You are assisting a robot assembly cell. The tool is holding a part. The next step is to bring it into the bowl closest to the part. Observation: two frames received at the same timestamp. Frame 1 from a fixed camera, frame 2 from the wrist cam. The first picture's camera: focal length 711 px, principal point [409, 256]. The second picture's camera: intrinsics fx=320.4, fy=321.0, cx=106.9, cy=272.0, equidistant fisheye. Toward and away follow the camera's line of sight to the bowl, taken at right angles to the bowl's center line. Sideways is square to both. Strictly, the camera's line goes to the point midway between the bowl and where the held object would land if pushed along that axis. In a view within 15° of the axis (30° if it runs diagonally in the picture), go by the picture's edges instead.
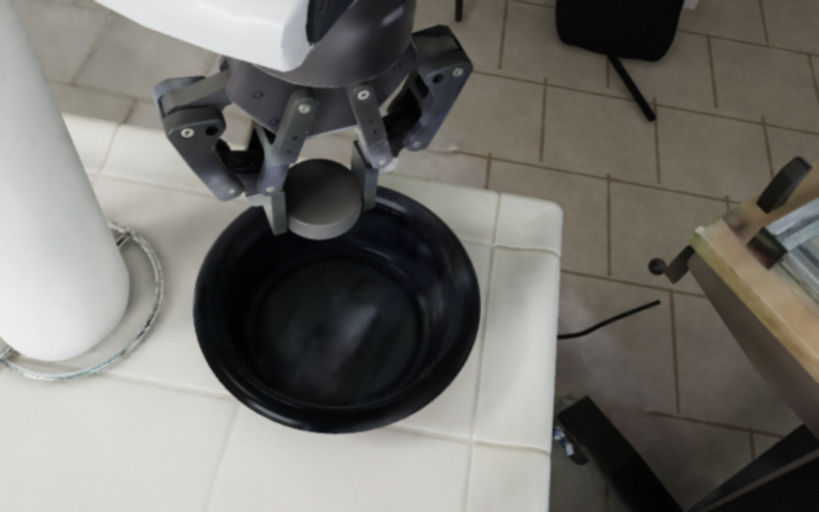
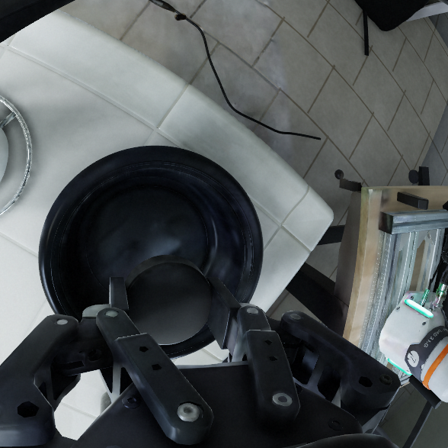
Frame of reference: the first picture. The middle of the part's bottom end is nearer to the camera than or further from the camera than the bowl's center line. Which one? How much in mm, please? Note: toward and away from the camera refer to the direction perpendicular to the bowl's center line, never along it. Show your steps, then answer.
The first picture: leading end at [319, 205], bowl at [338, 289]
The second picture: leading end at [164, 295], bowl at [156, 267]
Let g be the gap along the axis, d the offset away from the first picture's camera, and s the offset to the right in the first picture
s ≈ -11.1 mm
In the first picture it looks 45.9 mm out along the axis: 0.48 g + 0.88 d + 0.02 s = 45.9
In the second picture it looks 15.2 mm out along the axis: 0.38 g - 0.68 d + 0.63 s = 15.2
Solving: g = 77.0 mm, d = 10.4 mm
=> further, 10.4 mm

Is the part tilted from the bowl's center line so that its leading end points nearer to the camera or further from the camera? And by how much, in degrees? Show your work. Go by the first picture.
If it were straight, the part would be seen about 35° from end-on
It's seen about 35° from end-on
Its tail end leans 35 - 35 = 0°
=> 0 deg

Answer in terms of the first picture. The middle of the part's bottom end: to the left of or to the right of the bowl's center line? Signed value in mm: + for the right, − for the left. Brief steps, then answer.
Leading end at [319, 205], bowl at [338, 289]
Gap along the axis ≈ 76.9 mm
Pushed straight in, it lands at [321, 274]
Its miss has a component of 17.6 px to the left
Scale that way ≈ 1.58 px/mm
Offset = 17.6 / 1.58 = 11.1 mm
=> -11.1
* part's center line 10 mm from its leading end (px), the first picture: [319, 194]
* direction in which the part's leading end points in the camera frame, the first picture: [-0.10, 0.52, 0.85]
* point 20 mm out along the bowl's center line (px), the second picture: [159, 277]
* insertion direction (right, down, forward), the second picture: [0.00, -0.37, 0.93]
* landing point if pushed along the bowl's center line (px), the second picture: [147, 250]

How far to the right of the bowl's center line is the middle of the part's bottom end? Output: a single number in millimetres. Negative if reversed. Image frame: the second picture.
-1.1

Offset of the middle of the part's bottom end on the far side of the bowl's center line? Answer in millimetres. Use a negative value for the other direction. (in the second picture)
-15.3

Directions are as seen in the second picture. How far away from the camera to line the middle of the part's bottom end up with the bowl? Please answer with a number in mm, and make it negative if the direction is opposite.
15.3
